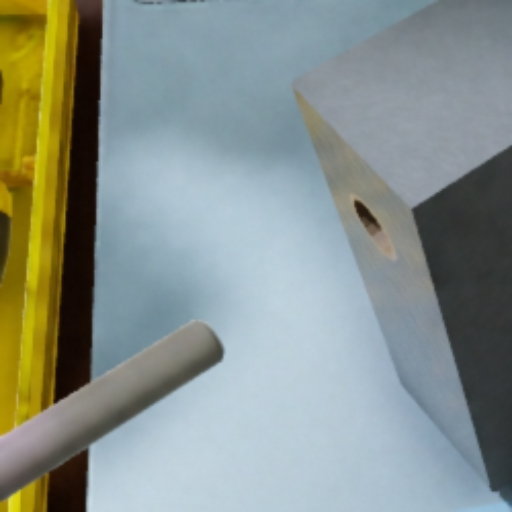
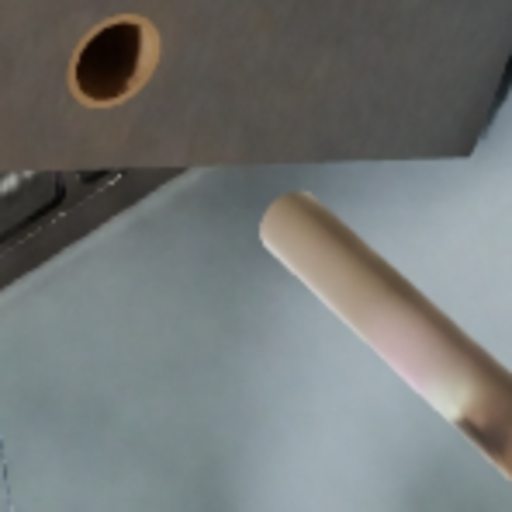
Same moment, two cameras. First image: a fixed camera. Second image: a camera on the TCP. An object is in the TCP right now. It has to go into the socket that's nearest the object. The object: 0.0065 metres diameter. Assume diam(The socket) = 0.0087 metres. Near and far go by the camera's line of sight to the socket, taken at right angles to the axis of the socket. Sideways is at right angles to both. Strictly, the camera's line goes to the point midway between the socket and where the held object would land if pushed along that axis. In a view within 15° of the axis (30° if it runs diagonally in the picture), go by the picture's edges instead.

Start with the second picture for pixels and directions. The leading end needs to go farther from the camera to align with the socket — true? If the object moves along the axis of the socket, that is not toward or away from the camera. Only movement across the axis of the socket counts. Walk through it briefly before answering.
The second picture: leading end at [284, 215], socket at [114, 61]
The first picture: leading end at [215, 336], socket at [373, 227]
Let g be the gap along the axis, d the offset away from the second picture's camera, and s the offset downward in the second picture
s ≈ 0.0 mm
In the second picture it looks 21.9 mm out along the axis: 0.68 g + 0.73 d = 21.9
In the first picture it looks 24.1 mm out along the axis: 0.98 g + 0.2 d + 0.02 s = 24.1
Solving: g = 22.8 mm, d = 8.8 mm
So: no
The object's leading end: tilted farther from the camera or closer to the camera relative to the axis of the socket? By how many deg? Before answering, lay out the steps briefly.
Leading end at [284, 215]
30 mm back along its center line: [468, 385]
If it were straight, that would be at [482, 396]
The difference has a component of 16.8 px closer to the camera
At about 6.43 px/mm, that's 16.8 / 6.43 = 2.6 mm
Its tail end leans asin(2.6 / 30) = 5° that way, so its leading end points farther from the camera
So: 5° farther
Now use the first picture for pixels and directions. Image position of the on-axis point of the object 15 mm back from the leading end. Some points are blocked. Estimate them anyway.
[103, 405]
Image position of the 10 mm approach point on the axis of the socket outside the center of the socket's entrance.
[306, 270]
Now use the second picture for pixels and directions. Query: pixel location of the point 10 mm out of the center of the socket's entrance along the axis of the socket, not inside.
[166, 108]
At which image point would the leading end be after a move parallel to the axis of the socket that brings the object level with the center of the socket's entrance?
[160, 102]
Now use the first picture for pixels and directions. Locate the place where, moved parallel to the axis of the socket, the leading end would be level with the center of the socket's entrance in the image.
[365, 239]
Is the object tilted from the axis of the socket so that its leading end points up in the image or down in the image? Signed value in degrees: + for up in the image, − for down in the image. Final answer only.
-1
